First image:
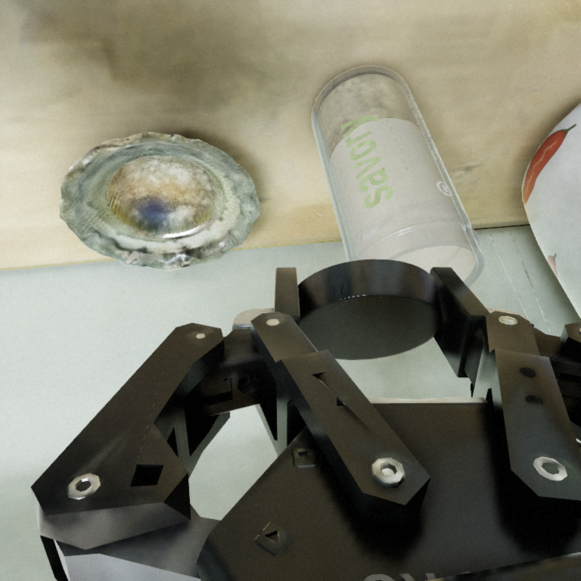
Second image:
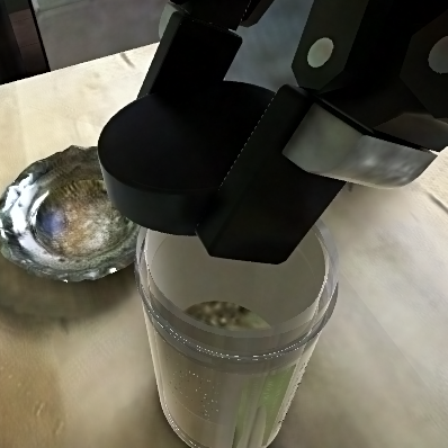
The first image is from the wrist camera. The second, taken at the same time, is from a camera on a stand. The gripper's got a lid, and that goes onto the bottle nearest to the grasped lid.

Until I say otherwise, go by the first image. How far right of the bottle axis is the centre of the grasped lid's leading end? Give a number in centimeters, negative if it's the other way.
-2.12
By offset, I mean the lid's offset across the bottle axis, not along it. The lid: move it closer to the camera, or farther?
Farther
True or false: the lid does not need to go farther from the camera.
False
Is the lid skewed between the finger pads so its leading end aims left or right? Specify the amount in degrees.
0 deg
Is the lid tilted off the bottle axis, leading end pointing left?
No
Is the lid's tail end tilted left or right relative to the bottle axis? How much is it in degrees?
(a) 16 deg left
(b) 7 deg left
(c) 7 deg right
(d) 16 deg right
b
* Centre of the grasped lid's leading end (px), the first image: (362, 299)
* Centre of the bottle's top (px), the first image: (420, 281)
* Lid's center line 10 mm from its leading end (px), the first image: (365, 325)
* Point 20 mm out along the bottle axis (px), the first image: (437, 330)
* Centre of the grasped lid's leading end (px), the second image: (197, 167)
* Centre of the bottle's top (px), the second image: (231, 245)
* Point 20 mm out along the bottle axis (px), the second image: (236, 189)
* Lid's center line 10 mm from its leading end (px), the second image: (194, 136)
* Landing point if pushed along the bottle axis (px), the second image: (197, 180)
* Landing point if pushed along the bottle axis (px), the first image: (359, 286)
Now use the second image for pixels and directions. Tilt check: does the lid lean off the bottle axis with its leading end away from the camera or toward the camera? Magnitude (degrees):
5 deg toward
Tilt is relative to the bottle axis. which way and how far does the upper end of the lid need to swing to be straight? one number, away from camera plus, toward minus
-5°
